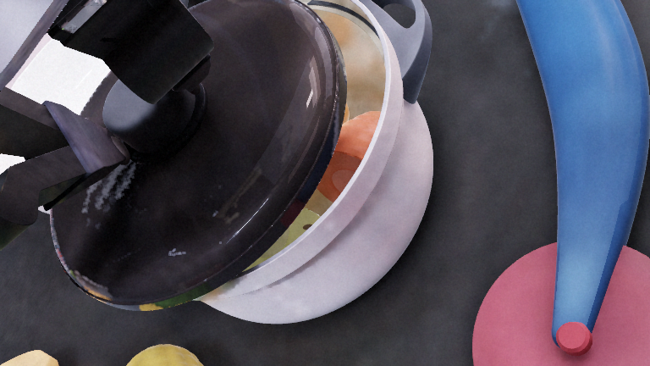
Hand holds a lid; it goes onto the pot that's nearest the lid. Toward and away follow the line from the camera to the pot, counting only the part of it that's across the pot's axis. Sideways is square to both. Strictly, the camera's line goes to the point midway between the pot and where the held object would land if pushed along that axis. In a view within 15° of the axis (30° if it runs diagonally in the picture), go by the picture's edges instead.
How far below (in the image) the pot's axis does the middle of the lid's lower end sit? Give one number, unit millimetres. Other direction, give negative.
12.7

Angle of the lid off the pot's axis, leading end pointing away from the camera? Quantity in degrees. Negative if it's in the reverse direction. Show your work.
If it were straight, the lid would be seen about 51° from end-on
It's seen about 53° from end-on
Its back end leans 53 - 51 = 2° farther from the camera, so its leading end points closer to the camera
Answer: -2

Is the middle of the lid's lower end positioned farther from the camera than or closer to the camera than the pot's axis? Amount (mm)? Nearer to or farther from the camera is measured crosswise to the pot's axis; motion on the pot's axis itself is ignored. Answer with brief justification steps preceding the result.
Leading end at (195, 144), pot at (228, 122)
Gap along the axis ≈ 3.6 mm
Pushed straight on, it lands at (201, 150)
Its miss has a component of 2.3 px farther from the camera
Scale that way ≈ 1.95 px/mm
Offset = 2.3 / 1.95 = 1.2 mm
Answer: 1.2 mm farther

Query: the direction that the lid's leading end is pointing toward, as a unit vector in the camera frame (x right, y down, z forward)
[0.50, 0.47, 0.73]

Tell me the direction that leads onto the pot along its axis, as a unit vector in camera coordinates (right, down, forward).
[0.48, 0.46, 0.74]

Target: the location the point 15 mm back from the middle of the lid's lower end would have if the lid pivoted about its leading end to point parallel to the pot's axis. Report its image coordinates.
(165, 120)

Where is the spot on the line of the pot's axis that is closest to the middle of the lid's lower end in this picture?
(222, 116)

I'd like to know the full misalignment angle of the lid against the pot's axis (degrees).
2
